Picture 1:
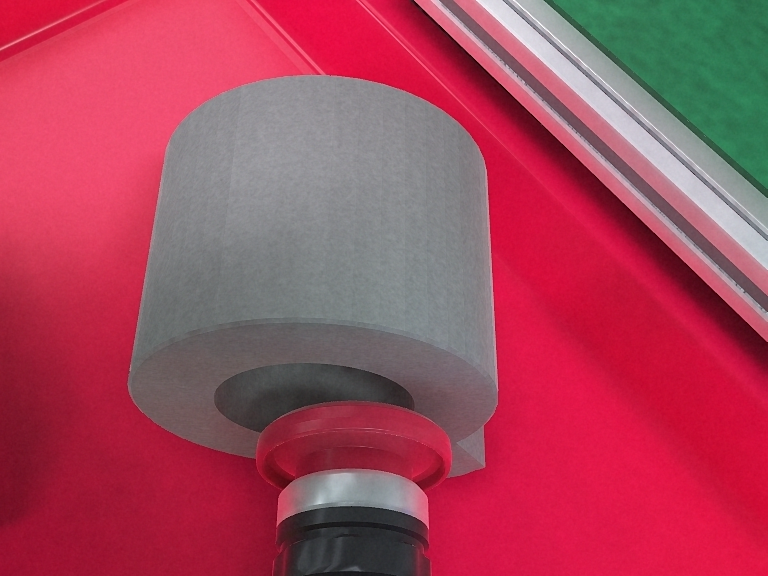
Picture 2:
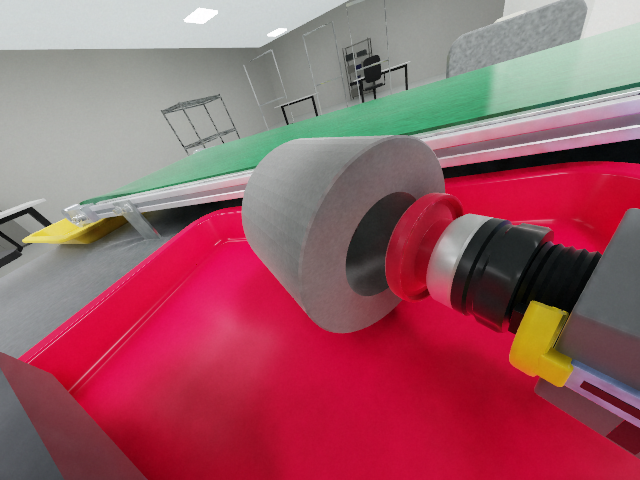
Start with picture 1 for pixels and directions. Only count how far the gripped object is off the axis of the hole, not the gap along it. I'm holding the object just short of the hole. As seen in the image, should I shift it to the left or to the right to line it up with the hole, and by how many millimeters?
To the left, 8 mm

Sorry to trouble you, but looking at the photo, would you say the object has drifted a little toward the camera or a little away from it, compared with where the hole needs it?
away

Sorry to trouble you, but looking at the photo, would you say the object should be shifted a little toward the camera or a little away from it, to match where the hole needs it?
toward

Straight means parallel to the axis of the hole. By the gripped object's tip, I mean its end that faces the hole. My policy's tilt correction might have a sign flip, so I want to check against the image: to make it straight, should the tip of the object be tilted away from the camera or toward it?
The tip should be tilted toward the camera.

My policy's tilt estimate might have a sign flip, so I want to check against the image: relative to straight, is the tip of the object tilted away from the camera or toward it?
The tip is tilted away from the camera.
